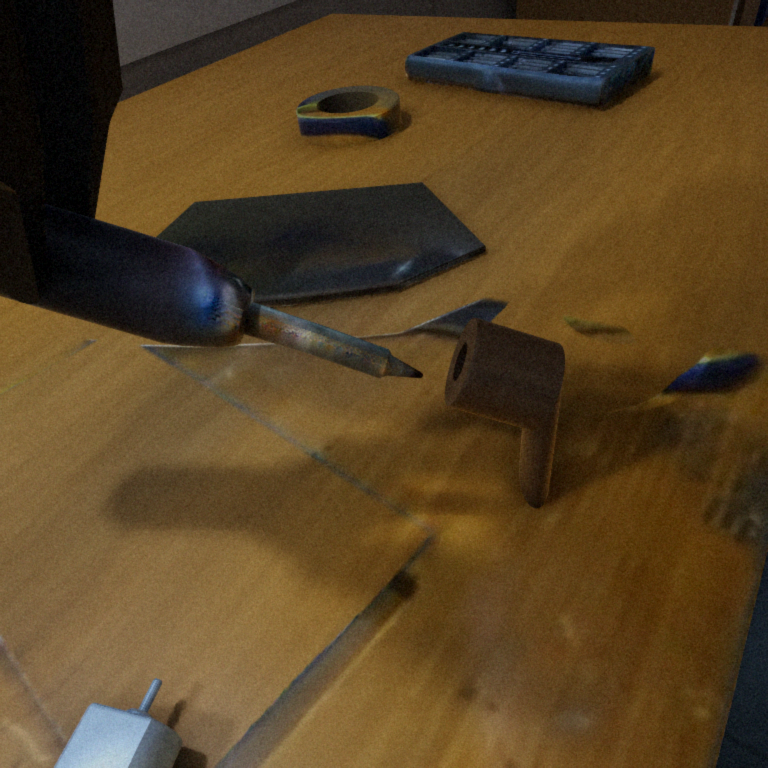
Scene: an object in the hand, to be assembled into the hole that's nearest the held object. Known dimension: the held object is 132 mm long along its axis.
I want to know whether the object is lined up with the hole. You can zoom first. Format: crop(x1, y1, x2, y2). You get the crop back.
crop(290, 250, 540, 500)
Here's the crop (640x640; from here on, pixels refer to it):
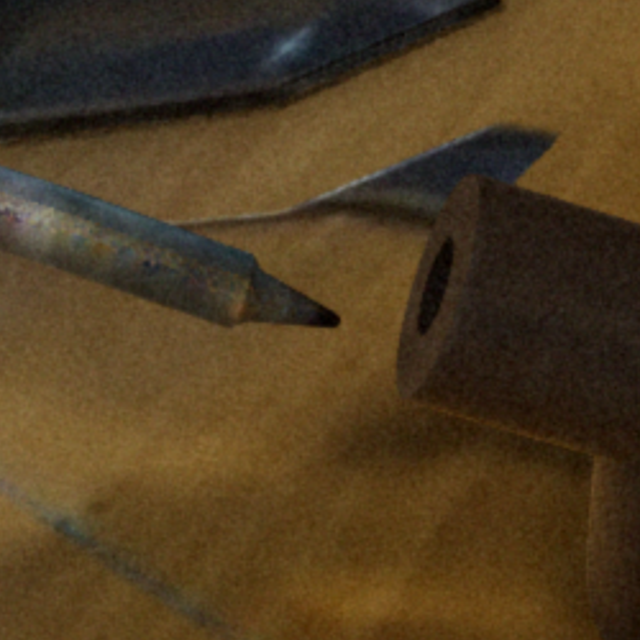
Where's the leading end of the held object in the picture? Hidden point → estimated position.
[340, 322]
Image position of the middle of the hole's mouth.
[435, 286]
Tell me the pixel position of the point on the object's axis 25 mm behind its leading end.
[61, 240]
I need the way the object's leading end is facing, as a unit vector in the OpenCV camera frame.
[0.95, 0.28, 0.11]
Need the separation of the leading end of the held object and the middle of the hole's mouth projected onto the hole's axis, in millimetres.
8.6 mm
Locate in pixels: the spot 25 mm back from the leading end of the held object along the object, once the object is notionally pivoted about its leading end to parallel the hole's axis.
[61, 240]
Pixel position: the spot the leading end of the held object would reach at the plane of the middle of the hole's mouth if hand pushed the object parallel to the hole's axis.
[434, 350]
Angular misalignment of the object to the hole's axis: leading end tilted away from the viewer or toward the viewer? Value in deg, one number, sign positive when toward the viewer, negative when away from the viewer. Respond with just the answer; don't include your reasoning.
-0.3
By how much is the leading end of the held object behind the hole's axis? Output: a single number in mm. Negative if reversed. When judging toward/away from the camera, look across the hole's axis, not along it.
-7.0
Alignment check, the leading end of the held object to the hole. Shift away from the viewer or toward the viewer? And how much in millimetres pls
away, 7.0 mm
